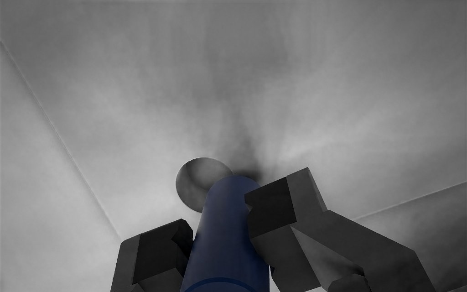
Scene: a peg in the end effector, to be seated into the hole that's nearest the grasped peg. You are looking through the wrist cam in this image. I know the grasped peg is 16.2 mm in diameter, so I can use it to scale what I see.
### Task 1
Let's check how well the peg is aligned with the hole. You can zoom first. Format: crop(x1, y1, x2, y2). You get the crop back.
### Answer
crop(150, 82, 360, 292)
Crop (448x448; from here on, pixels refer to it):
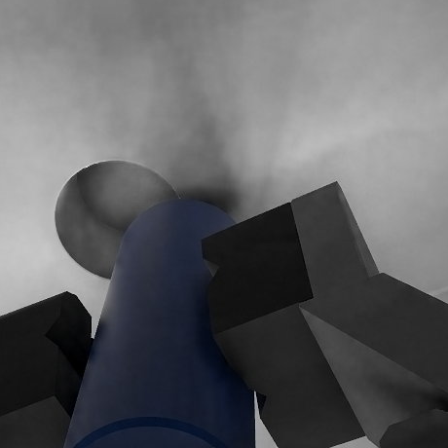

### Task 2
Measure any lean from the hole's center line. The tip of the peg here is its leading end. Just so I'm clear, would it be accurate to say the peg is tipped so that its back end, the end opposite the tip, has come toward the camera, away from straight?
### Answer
Yes

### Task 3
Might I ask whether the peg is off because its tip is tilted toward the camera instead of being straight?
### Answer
No

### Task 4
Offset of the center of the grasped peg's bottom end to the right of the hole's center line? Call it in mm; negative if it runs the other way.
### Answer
9

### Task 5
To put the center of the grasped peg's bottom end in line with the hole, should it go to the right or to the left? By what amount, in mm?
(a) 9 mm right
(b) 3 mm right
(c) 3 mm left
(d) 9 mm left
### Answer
d

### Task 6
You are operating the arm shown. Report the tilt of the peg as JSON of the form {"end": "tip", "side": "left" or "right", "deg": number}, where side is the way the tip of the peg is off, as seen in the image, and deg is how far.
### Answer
{"end": "tip", "side": "left", "deg": 2}

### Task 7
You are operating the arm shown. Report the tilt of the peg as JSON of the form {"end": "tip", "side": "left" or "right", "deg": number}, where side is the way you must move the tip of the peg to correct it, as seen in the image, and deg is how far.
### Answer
{"end": "tip", "side": "right", "deg": 2}

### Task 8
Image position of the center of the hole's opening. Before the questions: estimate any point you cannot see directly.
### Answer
(119, 222)

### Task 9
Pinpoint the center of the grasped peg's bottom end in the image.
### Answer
(184, 259)

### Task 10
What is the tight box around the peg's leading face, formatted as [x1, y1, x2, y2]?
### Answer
[119, 197, 251, 319]

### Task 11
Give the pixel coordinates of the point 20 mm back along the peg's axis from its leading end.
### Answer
(175, 337)

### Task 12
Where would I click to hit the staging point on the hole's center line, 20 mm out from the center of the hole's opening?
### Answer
(90, 301)

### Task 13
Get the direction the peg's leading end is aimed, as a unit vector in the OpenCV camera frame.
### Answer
[0.06, -0.29, 0.95]

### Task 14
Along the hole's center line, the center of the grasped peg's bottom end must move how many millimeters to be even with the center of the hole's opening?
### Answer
6 mm

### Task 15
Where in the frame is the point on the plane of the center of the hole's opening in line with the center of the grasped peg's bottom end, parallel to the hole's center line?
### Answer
(189, 239)

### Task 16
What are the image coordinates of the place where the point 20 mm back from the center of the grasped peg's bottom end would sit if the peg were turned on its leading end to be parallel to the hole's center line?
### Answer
(164, 348)
